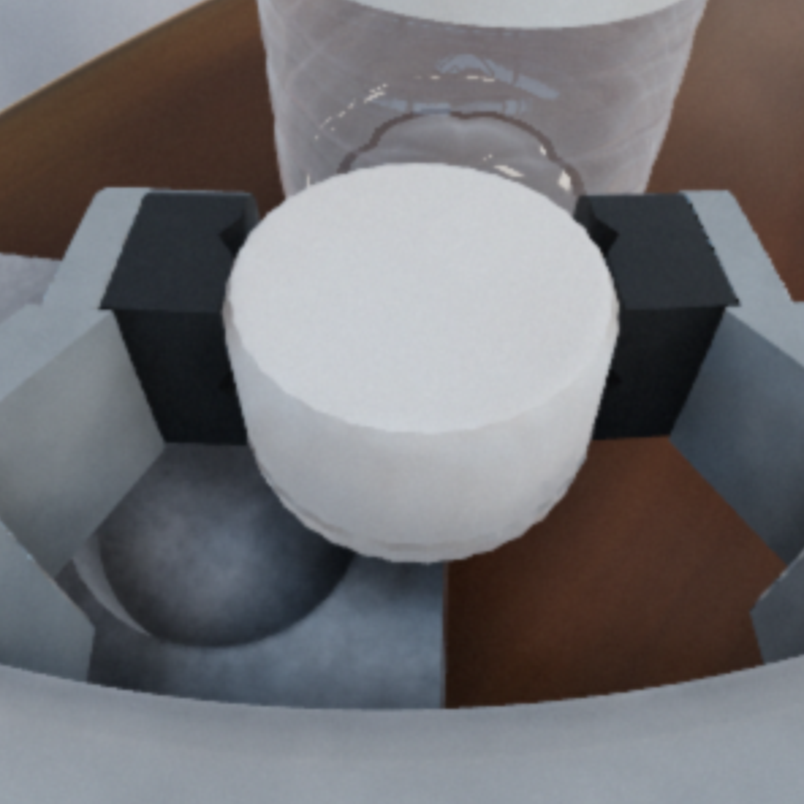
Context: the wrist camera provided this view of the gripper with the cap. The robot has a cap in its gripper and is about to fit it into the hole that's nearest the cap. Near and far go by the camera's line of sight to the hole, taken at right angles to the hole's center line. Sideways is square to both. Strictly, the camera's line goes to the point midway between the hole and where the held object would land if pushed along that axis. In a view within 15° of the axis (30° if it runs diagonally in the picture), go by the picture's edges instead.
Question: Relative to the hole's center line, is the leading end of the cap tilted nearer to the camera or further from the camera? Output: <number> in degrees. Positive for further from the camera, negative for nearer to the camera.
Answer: -9
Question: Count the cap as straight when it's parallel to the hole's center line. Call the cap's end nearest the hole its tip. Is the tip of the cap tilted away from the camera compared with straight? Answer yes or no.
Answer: no
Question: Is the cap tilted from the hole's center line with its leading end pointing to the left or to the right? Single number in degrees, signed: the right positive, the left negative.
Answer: -3
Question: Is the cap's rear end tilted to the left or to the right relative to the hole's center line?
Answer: right
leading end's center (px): (418, 412)
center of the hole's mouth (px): (207, 493)
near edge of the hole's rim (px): (247, 644)
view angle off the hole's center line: 24 degrees
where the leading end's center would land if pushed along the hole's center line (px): (417, 450)
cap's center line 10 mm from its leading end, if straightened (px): (420, 360)
